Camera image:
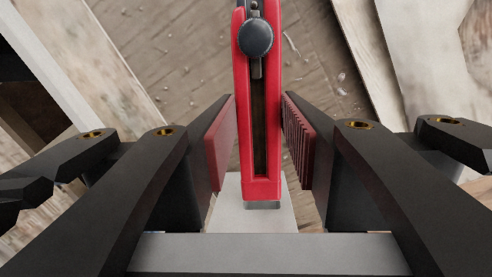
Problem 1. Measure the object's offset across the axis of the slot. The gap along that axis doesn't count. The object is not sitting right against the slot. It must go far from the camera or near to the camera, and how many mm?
Far from the camera, by 6.3 mm.
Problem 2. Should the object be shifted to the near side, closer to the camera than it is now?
No
